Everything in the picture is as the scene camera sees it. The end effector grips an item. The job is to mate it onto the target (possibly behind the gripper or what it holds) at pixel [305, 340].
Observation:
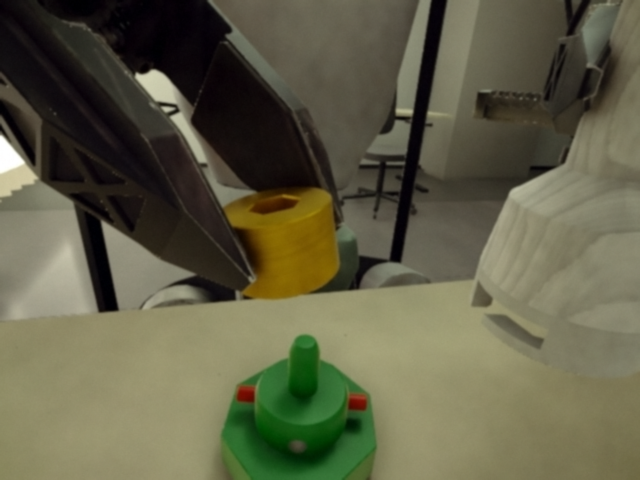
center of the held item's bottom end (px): (286, 269)
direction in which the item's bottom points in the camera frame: [0.13, 0.90, 0.41]
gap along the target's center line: 23 mm
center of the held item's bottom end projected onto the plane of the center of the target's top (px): (284, 345)
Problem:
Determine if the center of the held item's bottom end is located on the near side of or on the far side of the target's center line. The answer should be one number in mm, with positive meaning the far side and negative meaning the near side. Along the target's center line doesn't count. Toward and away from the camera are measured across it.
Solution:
-2
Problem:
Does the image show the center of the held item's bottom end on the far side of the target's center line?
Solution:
no
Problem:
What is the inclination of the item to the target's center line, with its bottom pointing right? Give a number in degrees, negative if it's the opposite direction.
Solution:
11
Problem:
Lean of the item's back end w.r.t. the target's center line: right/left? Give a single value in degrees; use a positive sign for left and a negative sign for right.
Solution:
11
